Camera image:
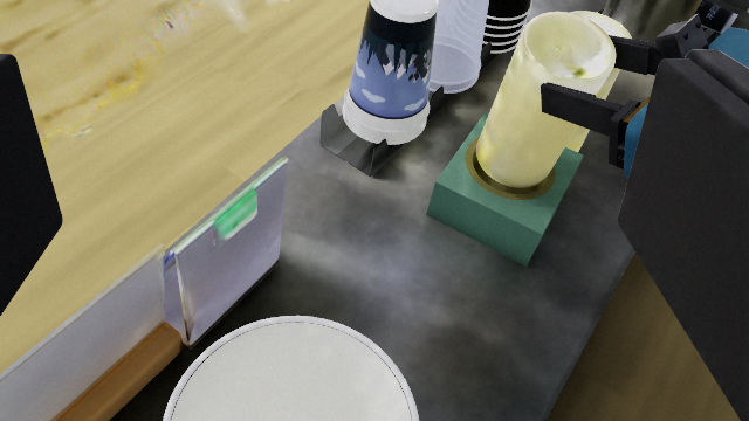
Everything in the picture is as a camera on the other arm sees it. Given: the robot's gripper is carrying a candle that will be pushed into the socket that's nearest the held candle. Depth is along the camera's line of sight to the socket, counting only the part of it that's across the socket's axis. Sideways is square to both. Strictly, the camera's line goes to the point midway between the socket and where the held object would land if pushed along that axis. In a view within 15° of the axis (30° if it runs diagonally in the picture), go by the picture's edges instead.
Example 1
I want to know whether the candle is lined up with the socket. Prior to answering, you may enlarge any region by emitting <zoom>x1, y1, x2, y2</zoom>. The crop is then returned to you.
<zoom>419, 0, 749, 330</zoom>
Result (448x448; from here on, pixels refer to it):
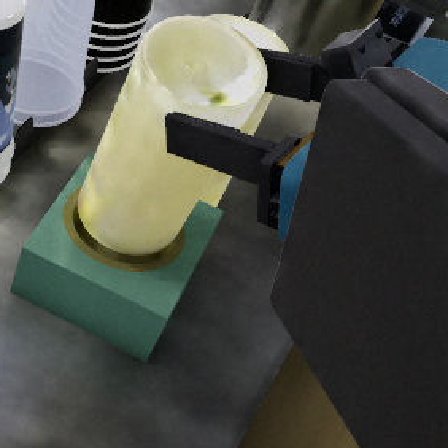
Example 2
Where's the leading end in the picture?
(128, 212)
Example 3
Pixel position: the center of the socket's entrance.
(123, 223)
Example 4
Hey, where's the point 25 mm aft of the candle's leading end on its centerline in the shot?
(138, 191)
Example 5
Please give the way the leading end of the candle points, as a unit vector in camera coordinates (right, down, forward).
[-0.11, 0.51, 0.86]
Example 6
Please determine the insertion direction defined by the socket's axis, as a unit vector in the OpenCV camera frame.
[-0.11, 0.62, 0.77]
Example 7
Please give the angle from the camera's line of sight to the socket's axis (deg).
46
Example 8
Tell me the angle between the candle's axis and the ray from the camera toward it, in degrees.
40
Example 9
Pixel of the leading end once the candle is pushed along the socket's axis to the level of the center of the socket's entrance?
(123, 224)
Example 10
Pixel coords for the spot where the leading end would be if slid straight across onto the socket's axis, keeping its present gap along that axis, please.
(128, 211)
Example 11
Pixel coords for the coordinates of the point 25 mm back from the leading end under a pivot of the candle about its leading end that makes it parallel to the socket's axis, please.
(138, 187)
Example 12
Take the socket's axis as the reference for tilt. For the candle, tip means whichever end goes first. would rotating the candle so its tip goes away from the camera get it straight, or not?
no
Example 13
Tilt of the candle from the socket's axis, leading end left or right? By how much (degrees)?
3 degrees left
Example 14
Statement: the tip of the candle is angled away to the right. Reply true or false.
false
